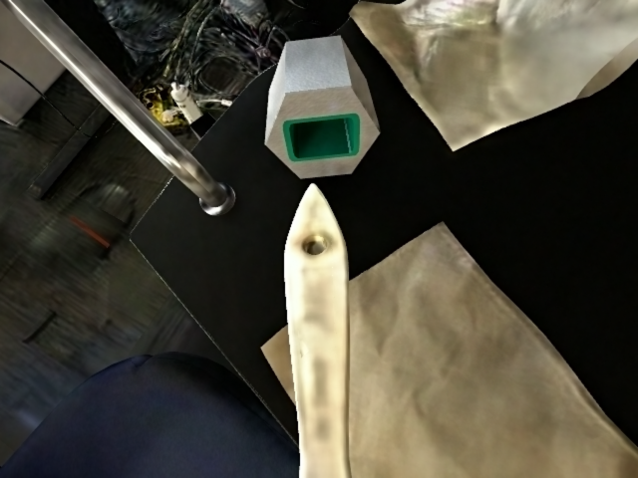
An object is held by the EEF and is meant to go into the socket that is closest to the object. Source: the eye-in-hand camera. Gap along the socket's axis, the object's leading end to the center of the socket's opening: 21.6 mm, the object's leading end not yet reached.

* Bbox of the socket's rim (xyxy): [288, 117, 353, 158]
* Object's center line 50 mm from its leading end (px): (320, 310)
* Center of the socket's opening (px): (322, 139)
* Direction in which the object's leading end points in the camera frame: [-0.05, -0.82, 0.57]
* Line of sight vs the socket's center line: 36 degrees
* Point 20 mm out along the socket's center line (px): (325, 171)
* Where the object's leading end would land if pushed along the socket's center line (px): (311, 158)
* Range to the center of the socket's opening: 13.7 cm

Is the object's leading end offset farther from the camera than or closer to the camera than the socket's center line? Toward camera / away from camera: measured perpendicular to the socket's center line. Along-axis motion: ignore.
Farther

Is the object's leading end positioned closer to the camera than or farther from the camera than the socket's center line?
Farther
